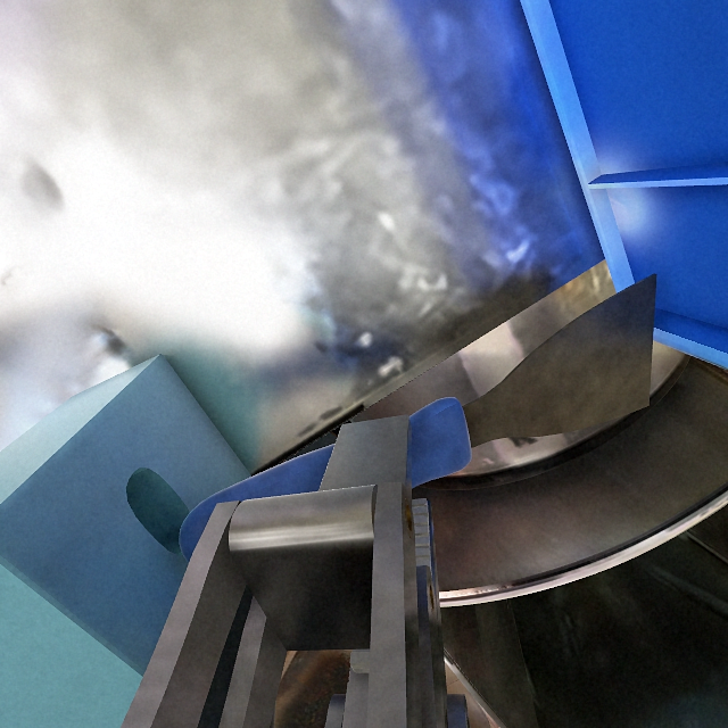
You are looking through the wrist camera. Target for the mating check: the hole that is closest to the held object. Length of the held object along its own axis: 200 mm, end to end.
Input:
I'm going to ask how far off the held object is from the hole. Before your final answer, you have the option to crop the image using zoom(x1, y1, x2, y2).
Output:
zoom(70, 278, 520, 728)
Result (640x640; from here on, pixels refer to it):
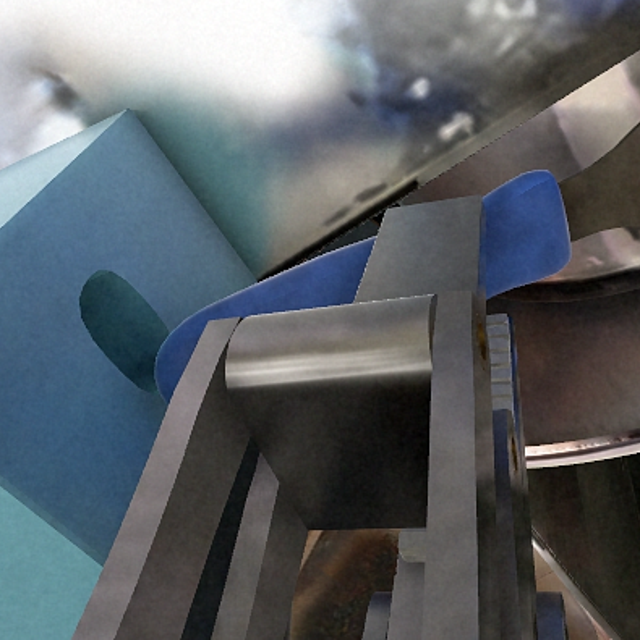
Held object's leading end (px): (166, 392)
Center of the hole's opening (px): (132, 332)
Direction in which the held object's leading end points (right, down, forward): [-0.91, 0.36, -0.19]
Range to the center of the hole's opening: 15.4 cm
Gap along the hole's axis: 4.2 mm
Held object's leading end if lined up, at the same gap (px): (148, 325)
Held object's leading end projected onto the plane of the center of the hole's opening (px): (150, 399)
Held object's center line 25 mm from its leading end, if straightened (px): (262, 349)

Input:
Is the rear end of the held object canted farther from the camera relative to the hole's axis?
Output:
Yes

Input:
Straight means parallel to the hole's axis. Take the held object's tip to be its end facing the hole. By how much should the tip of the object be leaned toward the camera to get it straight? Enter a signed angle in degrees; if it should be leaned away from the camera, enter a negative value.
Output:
-14°

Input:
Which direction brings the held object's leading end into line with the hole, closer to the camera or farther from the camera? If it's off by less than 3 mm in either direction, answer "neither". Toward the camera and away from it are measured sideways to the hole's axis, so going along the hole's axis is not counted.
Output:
neither

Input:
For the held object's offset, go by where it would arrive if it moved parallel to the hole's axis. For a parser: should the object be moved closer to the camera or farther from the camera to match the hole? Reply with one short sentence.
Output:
It should be moved farther from the camera.
